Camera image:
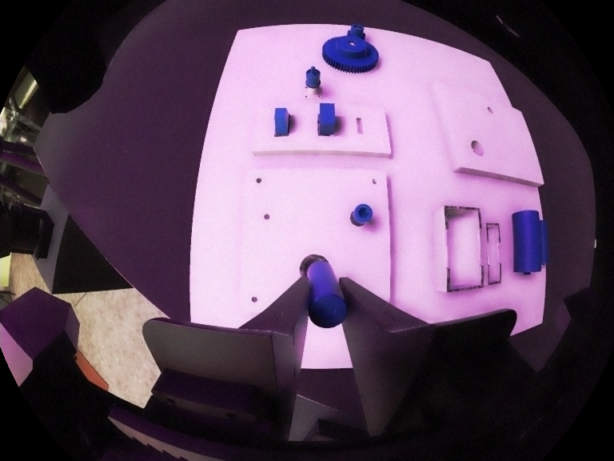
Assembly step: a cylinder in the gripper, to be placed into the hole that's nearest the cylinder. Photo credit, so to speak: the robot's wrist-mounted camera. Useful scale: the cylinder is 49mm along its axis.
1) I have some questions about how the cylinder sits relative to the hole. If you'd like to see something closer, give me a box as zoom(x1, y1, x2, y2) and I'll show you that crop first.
zoom(270, 230, 370, 330)
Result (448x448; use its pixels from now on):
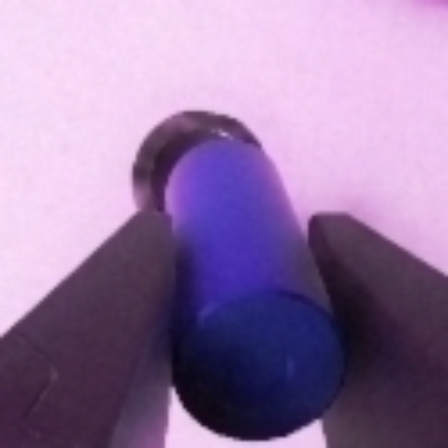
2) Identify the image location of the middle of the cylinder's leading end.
x=224, y=194
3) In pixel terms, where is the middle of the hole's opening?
x=201, y=181
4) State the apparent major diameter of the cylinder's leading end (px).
118 px
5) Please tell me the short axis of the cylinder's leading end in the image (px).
110 px
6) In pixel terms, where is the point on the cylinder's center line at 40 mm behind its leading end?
x=251, y=325
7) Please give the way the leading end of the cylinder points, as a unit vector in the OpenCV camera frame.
[-0.01, -0.13, 0.99]
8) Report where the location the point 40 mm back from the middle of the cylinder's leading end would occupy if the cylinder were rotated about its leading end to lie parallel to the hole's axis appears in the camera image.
x=240, y=215
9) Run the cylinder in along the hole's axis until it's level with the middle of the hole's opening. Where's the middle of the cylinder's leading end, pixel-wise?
x=218, y=186
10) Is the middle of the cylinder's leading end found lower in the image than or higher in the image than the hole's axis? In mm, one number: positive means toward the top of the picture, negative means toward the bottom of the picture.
-0.8
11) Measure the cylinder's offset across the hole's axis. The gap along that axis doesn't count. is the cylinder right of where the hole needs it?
yes
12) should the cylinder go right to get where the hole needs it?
no
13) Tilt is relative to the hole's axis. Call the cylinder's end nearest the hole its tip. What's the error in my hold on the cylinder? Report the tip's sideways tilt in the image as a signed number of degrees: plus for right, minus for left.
-2°
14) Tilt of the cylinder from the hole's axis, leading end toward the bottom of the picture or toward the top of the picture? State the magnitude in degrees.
Up, 16°
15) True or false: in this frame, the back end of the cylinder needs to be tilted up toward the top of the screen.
True
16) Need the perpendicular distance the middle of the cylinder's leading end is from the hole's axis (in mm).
2.8 mm
